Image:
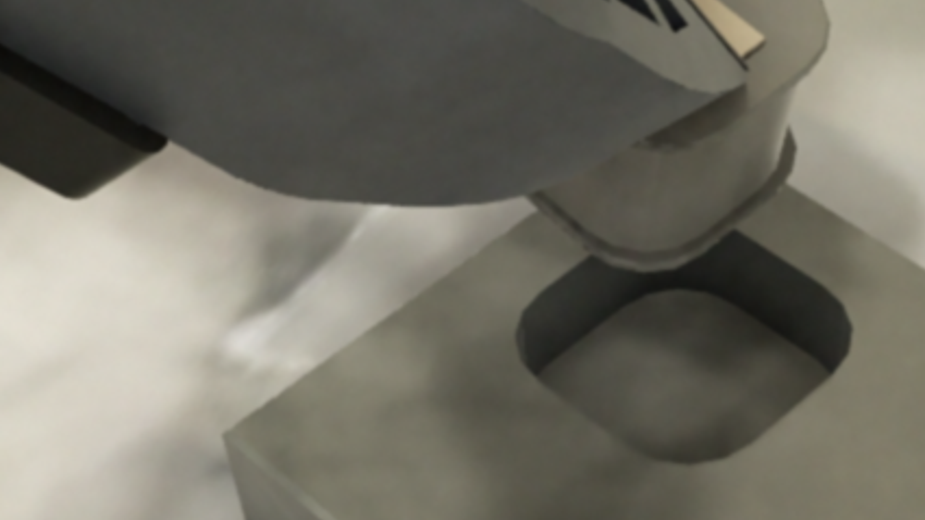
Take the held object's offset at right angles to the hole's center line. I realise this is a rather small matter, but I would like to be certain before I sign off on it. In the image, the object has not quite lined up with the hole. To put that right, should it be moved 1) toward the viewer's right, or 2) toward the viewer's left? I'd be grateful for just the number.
1
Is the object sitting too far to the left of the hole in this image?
Yes
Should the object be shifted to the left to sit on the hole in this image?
No
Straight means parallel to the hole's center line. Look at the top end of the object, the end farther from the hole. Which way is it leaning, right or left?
Right
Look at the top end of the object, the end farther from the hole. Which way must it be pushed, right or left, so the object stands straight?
Left
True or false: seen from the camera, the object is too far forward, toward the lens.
False
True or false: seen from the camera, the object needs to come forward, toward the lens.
True
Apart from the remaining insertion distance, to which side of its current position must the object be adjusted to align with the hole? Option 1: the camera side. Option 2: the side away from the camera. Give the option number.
1
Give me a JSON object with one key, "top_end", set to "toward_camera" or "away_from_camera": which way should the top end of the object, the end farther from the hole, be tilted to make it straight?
{"top_end": "away_from_camera"}
